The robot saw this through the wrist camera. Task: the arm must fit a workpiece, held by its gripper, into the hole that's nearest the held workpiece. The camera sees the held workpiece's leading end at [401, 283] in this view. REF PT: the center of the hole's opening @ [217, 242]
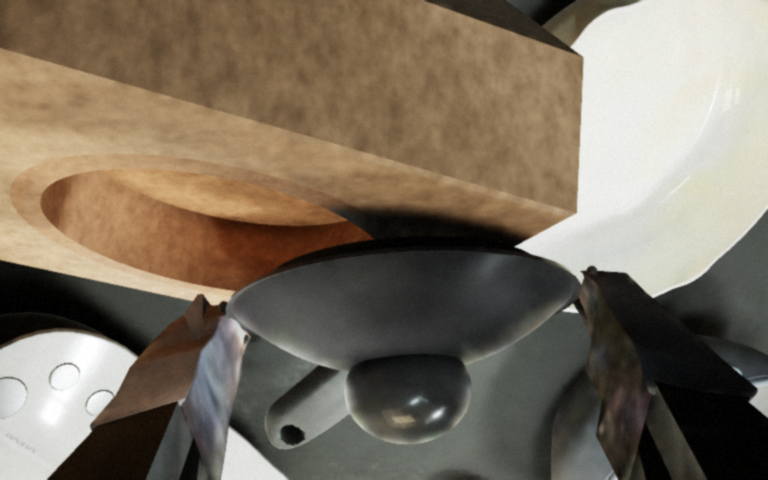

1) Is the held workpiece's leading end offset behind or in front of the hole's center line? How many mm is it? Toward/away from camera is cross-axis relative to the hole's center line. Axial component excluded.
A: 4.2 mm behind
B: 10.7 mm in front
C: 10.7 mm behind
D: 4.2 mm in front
B
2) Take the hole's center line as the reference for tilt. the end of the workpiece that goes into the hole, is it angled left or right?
left
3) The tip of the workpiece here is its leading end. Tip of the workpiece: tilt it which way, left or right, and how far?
10° to the right
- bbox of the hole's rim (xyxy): [40, 168, 385, 295]
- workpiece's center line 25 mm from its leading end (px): [411, 432]
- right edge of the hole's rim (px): [384, 269]
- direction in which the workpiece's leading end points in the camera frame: [-0.06, -0.94, 0.34]
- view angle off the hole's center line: 72 deg
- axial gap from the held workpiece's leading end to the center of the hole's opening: 5.7 mm
